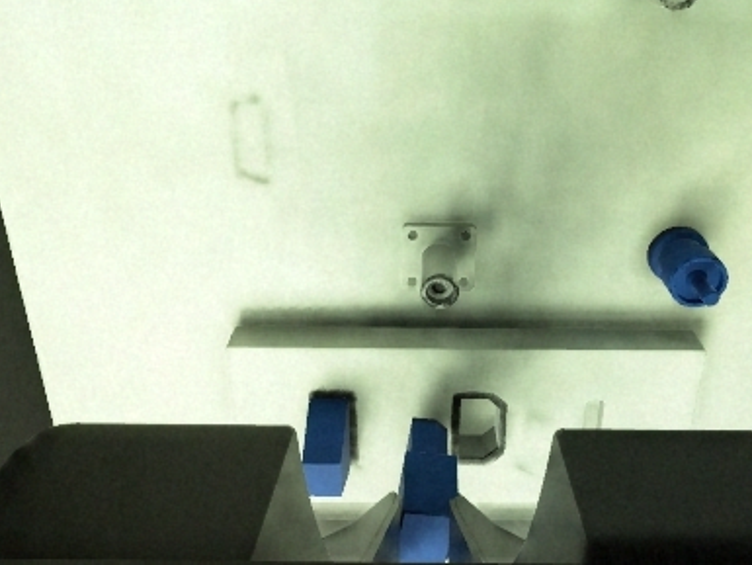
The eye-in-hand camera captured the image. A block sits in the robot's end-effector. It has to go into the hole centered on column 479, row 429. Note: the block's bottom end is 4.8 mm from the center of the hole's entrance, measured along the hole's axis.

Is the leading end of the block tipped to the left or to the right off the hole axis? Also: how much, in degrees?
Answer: 2° right
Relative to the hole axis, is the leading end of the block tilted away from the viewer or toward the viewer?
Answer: toward
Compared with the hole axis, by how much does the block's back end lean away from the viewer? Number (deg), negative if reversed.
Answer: 10
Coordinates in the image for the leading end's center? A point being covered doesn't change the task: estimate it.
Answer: (426, 443)
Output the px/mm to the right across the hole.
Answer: 3.9
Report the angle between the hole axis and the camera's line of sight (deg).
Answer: 42
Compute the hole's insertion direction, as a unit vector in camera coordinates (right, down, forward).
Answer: [-0.02, -0.37, 0.93]
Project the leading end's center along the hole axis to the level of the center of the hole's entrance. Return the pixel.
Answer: (426, 429)
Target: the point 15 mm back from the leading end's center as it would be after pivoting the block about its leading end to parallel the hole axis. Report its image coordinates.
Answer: (426, 491)
